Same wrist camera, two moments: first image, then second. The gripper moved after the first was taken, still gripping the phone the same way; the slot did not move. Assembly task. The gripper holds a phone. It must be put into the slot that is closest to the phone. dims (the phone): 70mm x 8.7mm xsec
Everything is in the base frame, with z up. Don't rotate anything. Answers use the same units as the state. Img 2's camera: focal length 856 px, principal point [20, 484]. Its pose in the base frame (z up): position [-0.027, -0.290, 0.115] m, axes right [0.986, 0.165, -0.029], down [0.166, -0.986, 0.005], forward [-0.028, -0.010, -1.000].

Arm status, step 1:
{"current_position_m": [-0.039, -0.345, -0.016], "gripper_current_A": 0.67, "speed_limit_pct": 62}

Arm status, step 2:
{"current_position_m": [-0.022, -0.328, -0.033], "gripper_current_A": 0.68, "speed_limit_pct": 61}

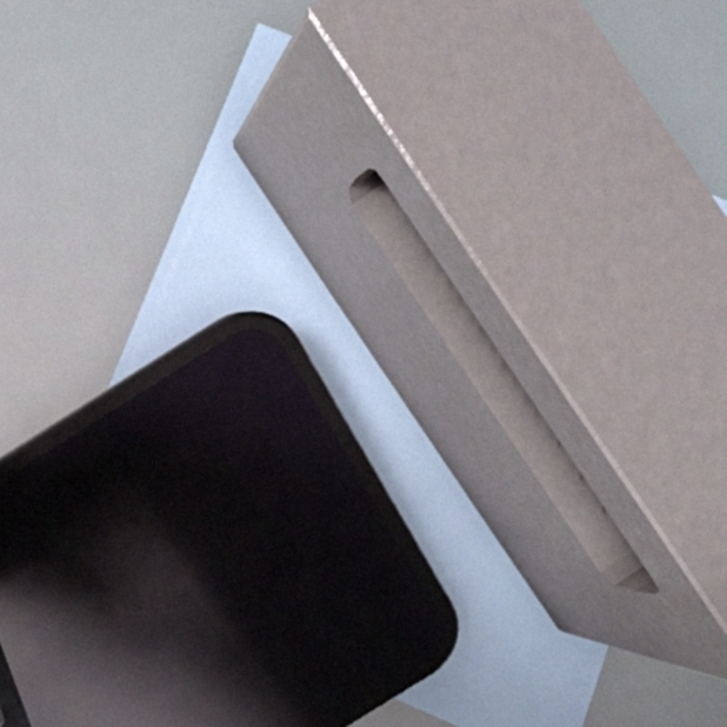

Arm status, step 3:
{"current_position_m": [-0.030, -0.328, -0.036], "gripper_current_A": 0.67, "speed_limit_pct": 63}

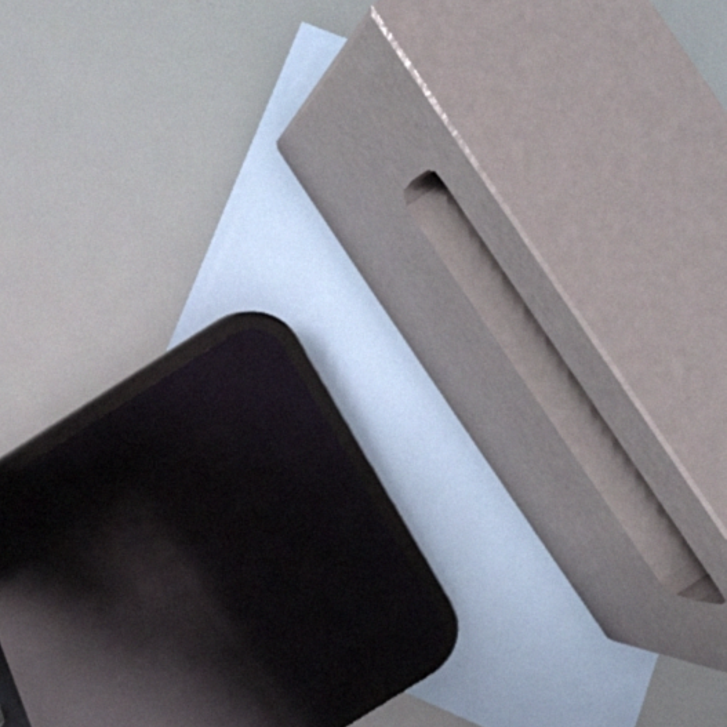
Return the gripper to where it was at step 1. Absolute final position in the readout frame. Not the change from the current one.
[-0.039, -0.345, -0.016]

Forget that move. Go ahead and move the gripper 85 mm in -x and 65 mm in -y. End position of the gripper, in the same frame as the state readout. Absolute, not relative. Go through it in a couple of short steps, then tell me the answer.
Now at [-0.030, -0.328, -0.036]
Move by [-0.085, -0.065, 0.000]
x: -0.030 - 0.085 = -0.115
y: -0.328 - 0.065 = -0.393
z: -0.036 + 0.000 = -0.036
=> [-0.115, -0.393, -0.036]
